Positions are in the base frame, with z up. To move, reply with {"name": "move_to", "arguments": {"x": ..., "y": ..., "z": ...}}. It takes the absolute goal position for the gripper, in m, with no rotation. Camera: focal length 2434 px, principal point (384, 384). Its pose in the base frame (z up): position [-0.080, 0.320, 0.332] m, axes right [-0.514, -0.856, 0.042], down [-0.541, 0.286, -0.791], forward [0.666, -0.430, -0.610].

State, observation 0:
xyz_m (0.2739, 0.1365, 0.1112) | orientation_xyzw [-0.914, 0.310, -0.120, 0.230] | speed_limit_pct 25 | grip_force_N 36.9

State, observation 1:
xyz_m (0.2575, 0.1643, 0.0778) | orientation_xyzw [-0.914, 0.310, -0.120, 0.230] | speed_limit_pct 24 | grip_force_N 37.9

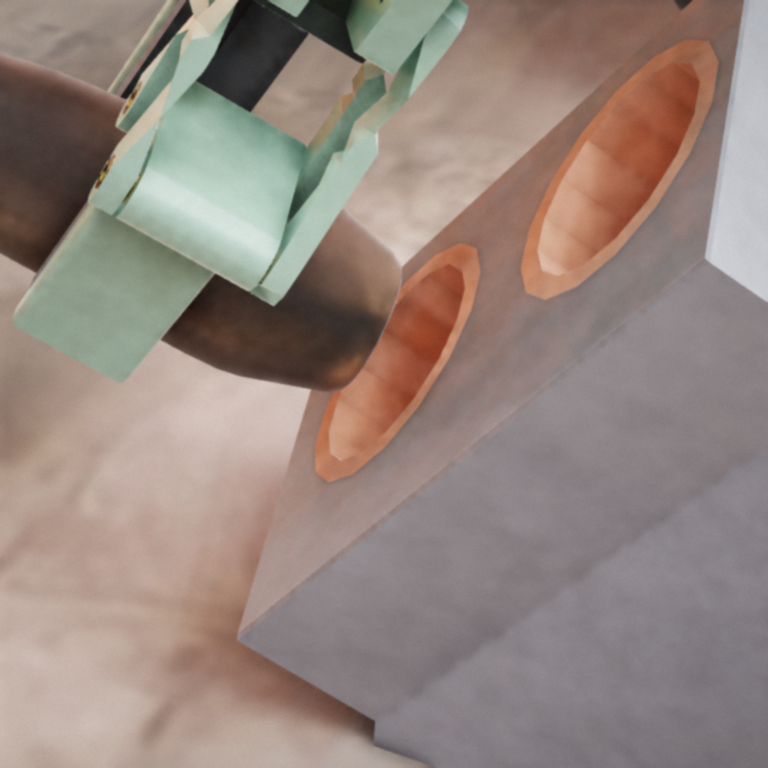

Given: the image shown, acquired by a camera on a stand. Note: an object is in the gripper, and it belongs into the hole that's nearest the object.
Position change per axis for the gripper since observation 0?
(-0.0164, 0.0278, -0.0334)
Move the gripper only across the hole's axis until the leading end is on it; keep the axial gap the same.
{"name": "move_to", "arguments": {"x": 0.2540, "y": 0.1671, "z": 0.0774}}
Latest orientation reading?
[-0.914, 0.310, -0.120, 0.230]
